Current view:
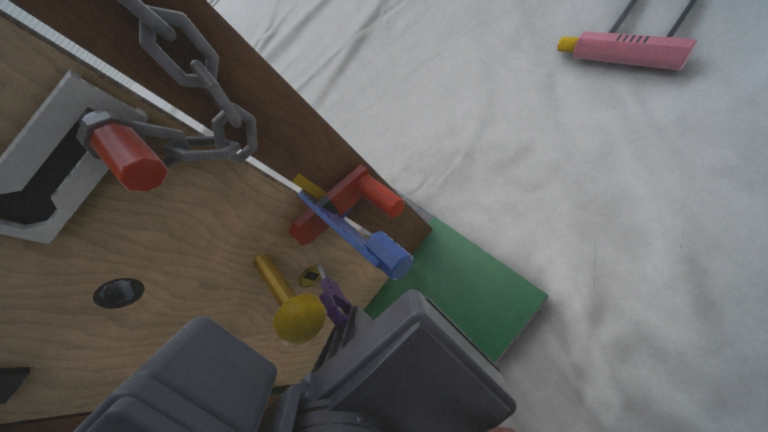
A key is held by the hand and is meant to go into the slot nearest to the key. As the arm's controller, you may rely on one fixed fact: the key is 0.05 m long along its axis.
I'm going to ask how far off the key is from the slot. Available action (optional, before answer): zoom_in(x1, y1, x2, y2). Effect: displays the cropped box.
zoom_in(280, 210, 380, 310)
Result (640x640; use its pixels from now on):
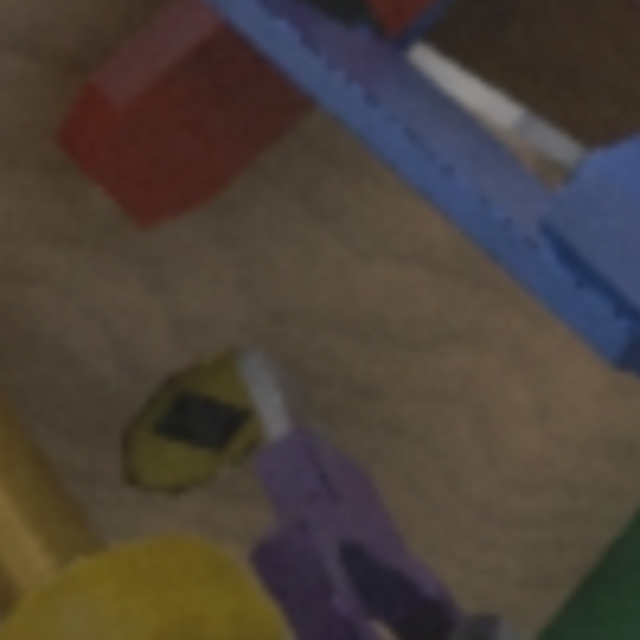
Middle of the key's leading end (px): (262, 359)
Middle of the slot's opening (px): (202, 423)
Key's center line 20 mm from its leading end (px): (327, 500)
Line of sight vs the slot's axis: 54°
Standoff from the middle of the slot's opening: 3 mm
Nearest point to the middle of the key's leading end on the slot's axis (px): (216, 441)
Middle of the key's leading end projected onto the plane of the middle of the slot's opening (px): (248, 342)
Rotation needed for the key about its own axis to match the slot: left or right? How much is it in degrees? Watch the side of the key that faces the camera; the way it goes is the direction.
Can't tell exactly from this view: probably between 16° left and 14° right. I'd look again from closer, or from another side.
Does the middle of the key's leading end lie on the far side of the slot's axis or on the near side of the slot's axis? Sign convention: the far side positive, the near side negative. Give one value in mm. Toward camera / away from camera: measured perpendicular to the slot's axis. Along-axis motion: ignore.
-6
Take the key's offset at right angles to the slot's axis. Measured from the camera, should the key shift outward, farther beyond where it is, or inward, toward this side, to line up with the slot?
Outward
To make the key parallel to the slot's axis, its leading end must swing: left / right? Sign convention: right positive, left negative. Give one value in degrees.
-12
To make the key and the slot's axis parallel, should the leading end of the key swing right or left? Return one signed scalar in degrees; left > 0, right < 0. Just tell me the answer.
12
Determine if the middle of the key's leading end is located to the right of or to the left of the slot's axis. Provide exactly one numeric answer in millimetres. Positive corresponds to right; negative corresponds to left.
9
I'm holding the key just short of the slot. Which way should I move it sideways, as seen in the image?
Left.
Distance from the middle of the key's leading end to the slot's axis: 11 mm
